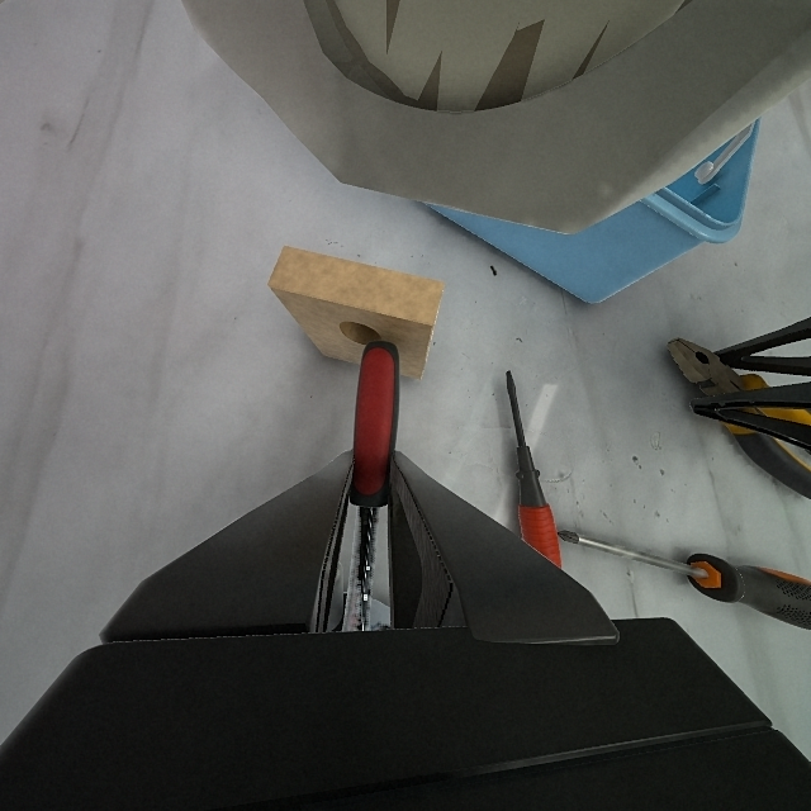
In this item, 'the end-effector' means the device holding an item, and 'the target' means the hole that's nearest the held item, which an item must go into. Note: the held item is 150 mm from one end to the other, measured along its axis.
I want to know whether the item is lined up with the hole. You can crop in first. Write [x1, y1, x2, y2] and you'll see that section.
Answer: [260, 230, 480, 450]
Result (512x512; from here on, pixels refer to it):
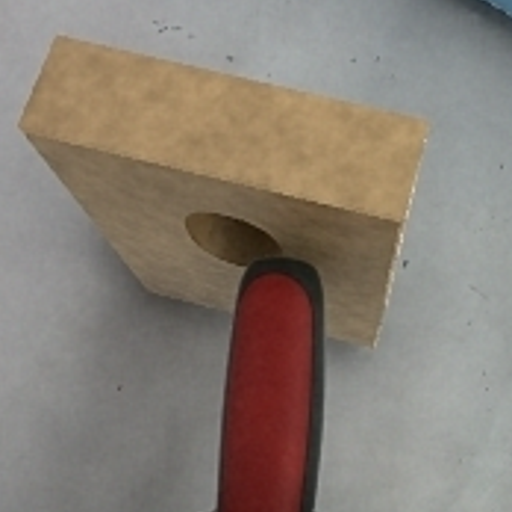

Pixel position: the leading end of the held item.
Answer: (284, 262)

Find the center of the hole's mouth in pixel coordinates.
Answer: (235, 243)

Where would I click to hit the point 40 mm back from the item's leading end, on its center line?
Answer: (264, 472)

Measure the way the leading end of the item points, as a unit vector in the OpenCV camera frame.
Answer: [0.08, -0.98, 0.17]

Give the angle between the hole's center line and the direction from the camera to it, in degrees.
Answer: 66°

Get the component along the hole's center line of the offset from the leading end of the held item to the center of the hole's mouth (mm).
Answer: 1 mm

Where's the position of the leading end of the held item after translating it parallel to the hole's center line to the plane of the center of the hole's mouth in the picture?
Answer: (286, 258)

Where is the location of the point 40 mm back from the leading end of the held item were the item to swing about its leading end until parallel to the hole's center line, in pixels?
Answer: (224, 465)

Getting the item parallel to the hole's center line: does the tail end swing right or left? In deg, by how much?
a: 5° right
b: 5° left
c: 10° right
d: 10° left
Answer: d
